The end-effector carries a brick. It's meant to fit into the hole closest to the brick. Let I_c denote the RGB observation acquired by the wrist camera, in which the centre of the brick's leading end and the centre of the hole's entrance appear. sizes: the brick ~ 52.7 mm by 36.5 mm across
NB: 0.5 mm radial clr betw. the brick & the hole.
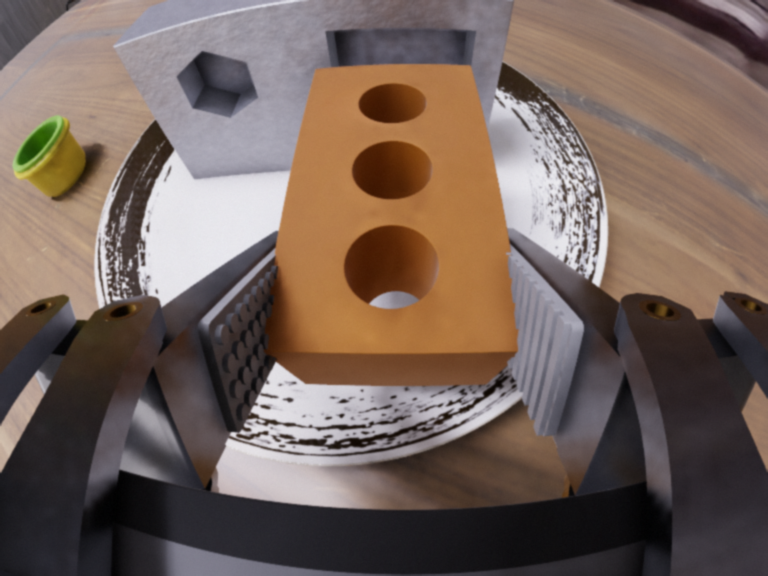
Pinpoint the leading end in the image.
x=394, y=104
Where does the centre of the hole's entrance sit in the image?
x=401, y=69
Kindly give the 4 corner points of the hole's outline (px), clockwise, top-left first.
x=325, y=31, x=476, y=30, x=465, y=106, x=337, y=107
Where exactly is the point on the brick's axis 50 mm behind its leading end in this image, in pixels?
x=394, y=211
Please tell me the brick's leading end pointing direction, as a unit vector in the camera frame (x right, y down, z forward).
[0.02, -0.91, 0.42]
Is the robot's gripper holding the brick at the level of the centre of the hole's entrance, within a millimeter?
no
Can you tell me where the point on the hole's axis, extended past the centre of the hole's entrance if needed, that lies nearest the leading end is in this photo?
x=401, y=91
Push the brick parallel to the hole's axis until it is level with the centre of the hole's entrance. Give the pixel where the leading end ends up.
x=394, y=81
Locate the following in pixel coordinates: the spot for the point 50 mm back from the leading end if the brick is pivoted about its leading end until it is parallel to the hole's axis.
x=394, y=213
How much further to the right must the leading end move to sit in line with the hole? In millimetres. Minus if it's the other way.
3
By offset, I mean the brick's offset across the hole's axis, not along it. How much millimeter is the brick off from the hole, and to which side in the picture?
3 mm to the left
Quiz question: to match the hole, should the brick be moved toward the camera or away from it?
Toward it
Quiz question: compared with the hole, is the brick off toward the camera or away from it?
Away from it
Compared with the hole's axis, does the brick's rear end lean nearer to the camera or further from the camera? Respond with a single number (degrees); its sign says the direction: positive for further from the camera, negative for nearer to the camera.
-1
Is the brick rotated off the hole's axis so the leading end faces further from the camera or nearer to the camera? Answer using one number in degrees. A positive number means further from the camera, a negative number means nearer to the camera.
1
